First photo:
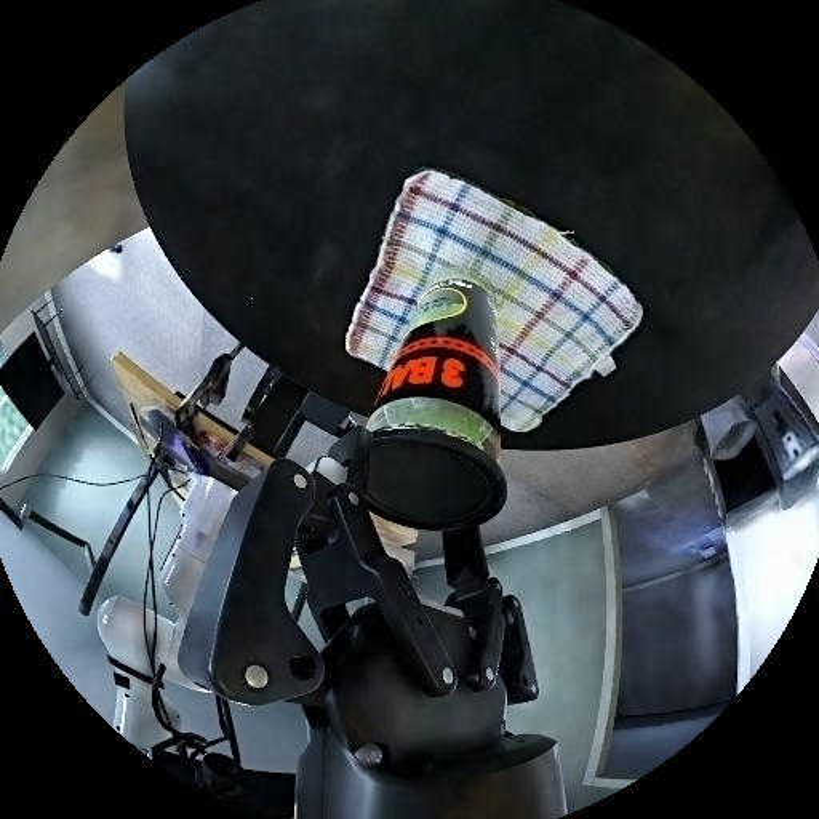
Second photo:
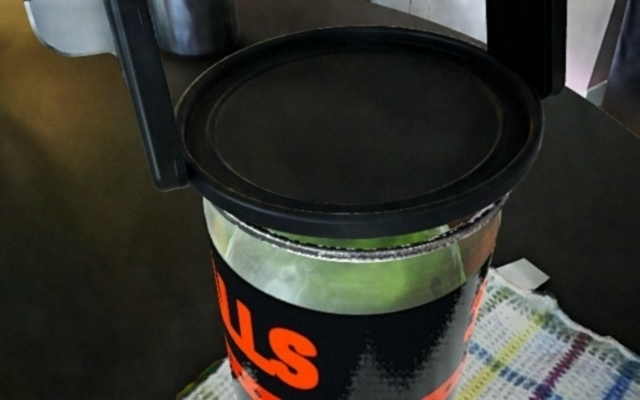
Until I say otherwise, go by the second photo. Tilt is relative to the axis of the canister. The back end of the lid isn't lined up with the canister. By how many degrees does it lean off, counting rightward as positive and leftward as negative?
-3°
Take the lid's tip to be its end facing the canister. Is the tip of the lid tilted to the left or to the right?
The tip is tilted to the right.
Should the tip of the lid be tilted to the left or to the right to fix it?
The tip should be tilted to the left.
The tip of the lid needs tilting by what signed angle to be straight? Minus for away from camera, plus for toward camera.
-2°
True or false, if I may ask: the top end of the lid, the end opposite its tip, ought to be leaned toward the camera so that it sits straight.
True
